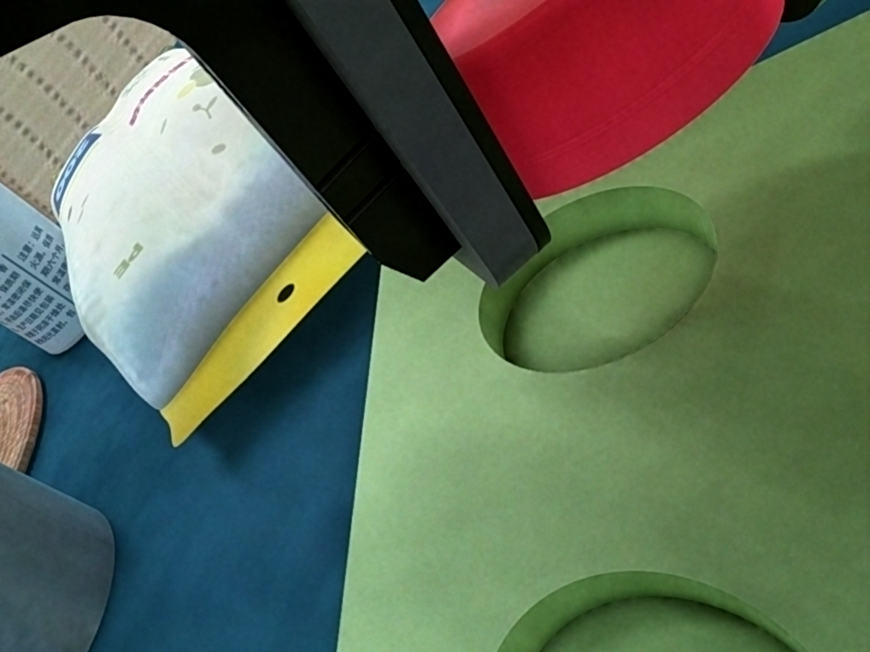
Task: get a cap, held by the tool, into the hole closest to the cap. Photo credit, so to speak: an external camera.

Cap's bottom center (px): (603, 93)
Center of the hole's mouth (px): (583, 275)
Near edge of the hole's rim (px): (617, 359)
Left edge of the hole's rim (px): (479, 326)
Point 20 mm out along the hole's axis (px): (526, 173)
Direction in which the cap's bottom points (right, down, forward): [0.65, 0.57, 0.50]
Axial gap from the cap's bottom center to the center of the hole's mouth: 26 mm
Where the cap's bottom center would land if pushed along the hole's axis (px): (668, 257)
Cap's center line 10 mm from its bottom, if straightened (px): (568, 6)
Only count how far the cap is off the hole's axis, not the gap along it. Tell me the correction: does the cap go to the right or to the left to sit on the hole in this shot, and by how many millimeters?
To the left, 10 millimeters
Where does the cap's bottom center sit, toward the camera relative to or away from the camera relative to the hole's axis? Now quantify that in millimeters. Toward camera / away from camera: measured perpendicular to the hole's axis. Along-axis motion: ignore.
4 mm toward
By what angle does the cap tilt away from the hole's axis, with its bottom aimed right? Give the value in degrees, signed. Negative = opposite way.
3
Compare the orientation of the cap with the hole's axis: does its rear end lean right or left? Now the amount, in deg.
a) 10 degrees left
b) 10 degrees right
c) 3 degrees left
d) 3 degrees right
c
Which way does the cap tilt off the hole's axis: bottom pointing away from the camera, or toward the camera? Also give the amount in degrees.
8 degrees toward
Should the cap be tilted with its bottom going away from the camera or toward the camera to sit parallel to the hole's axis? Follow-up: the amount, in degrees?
8 degrees away
